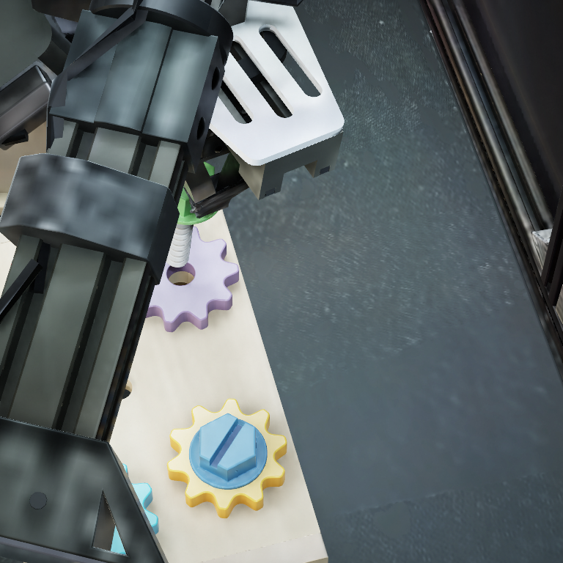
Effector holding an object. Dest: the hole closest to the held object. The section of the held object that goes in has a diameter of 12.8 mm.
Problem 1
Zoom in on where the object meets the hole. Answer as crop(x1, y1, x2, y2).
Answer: crop(100, 190, 240, 330)
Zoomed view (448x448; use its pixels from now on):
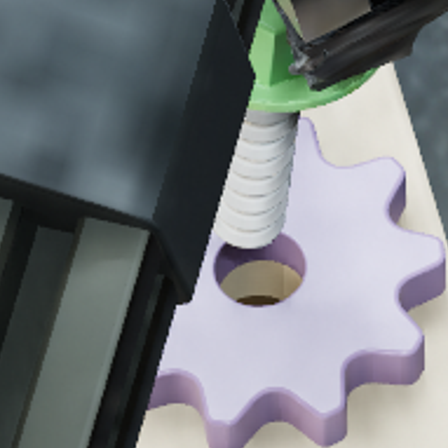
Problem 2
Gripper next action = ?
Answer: Tilt the object's rear end 7° to the left and 4° toward the viewer, pivoting on its lower end. Move the object 1.8 mm to the right and 3.7 mm toward the viewer. Then guide it straight in.
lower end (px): (243, 219)
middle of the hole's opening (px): (259, 267)
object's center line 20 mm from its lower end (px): (254, 133)
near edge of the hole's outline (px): (263, 306)
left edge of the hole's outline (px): (214, 271)
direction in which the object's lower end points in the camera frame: [-0.12, 0.60, 0.79]
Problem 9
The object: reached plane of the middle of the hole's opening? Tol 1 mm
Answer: no
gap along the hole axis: 7.2 mm
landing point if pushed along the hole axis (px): (245, 246)
